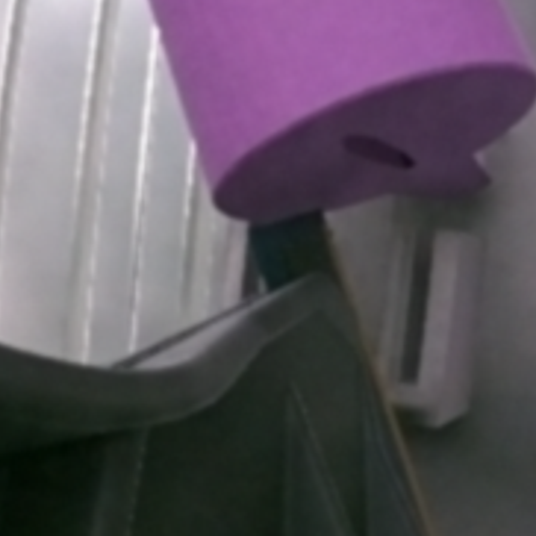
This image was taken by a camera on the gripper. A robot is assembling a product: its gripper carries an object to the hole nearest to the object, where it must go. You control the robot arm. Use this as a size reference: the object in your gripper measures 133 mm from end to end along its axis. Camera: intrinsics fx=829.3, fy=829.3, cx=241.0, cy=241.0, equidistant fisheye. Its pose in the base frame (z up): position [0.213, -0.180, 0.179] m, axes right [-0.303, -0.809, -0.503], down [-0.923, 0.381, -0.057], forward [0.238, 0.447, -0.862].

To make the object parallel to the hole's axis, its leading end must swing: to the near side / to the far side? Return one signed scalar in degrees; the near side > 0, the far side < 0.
-13
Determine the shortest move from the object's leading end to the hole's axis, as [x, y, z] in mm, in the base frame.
[0.0, -17.5, -3.4]
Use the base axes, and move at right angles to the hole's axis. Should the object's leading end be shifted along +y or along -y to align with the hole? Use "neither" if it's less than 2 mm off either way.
-y
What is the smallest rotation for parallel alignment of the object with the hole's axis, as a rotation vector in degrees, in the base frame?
[0, 12, 4]
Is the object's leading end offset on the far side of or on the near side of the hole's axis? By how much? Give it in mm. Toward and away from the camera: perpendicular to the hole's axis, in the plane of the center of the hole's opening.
Far side, 2.8 mm
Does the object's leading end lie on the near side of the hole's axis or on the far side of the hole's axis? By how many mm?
Far side, 2.8 mm
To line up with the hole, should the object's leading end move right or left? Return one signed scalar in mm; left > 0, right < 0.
-17.6
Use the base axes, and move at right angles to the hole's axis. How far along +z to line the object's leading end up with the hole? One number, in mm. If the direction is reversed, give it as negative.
-3.4
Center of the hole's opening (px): (381, 153)
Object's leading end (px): (287, 217)
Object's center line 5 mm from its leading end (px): (297, 247)
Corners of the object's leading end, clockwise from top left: (245, 230), (253, 227), (321, 207), (314, 210)
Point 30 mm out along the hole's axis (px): (448, 334)
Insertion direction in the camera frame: [-0.30, -0.92, 0.24]
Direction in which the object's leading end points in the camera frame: [-0.34, -0.94, 0.02]
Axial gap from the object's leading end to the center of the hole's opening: 3.9 mm
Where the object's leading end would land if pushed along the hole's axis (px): (279, 195)
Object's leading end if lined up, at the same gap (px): (390, 175)
